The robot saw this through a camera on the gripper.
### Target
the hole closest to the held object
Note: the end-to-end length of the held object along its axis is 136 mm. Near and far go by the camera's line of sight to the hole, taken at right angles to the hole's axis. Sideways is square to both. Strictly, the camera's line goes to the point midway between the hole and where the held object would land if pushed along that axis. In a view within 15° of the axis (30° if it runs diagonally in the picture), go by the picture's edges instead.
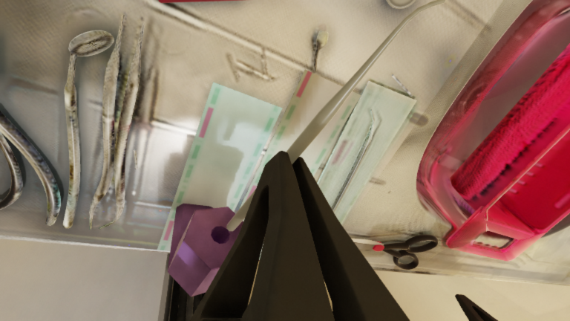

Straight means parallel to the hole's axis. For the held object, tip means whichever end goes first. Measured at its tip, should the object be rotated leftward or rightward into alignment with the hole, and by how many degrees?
Rightward, 3°

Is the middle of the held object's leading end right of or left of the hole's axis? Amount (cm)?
right, 0.24 cm

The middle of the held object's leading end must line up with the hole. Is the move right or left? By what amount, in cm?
left, 0.24 cm

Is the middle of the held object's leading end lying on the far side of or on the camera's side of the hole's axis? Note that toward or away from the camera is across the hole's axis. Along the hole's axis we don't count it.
far side

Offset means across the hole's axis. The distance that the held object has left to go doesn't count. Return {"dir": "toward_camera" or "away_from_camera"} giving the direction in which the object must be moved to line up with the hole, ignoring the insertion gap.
{"dir": "toward_camera"}

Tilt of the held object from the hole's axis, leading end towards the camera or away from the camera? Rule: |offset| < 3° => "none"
none

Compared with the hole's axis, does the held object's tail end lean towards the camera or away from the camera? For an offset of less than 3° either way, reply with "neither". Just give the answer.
neither

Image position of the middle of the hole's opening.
(220, 234)

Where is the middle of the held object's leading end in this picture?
(230, 227)

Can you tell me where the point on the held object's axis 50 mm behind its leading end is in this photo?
(272, 178)

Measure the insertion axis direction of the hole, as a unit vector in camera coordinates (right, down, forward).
[-0.47, 0.66, 0.59]

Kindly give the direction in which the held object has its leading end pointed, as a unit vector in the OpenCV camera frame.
[-0.51, 0.61, 0.61]

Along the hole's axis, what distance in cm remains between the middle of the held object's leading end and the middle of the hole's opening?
0.48 cm

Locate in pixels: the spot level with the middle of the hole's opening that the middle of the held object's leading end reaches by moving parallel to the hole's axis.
(227, 231)

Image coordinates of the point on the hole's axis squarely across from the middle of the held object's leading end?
(223, 230)
